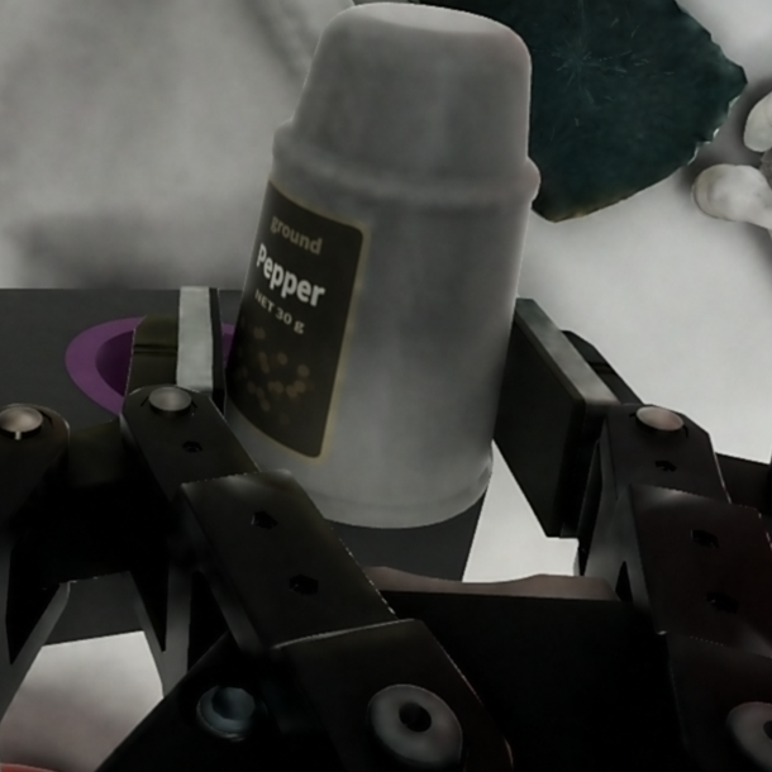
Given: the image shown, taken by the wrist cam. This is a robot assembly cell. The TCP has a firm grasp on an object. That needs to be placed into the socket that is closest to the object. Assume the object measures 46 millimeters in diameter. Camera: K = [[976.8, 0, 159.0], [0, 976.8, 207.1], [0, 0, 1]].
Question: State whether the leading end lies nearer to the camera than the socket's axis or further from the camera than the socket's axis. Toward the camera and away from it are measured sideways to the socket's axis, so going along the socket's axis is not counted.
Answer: Nearer

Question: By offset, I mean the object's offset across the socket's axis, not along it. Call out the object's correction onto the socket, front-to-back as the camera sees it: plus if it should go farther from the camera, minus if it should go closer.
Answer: +25 mm

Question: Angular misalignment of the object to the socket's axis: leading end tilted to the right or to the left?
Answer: Right

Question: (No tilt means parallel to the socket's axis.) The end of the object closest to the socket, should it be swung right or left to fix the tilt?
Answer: It should be swung left.

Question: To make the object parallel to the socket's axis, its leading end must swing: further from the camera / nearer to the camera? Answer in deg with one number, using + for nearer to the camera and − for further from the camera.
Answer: +8.4

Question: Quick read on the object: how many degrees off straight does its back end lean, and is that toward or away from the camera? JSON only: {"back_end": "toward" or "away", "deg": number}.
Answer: {"back_end": "toward", "deg": 8.4}

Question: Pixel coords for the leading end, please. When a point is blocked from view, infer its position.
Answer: [348, 435]

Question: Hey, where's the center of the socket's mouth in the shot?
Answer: [213, 374]

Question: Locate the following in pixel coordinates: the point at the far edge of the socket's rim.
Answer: [229, 333]

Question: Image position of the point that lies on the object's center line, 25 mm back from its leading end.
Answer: [374, 304]

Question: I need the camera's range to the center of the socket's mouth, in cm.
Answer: 19.6 cm

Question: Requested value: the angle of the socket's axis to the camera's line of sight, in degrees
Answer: 66.6

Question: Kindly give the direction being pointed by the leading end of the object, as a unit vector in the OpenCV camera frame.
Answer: [-0.09, 0.92, 0.38]

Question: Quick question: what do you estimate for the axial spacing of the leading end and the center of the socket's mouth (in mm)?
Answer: 6

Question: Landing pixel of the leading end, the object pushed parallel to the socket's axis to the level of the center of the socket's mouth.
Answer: [341, 465]

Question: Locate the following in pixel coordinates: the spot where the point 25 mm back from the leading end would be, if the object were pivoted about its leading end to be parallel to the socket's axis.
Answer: [380, 296]
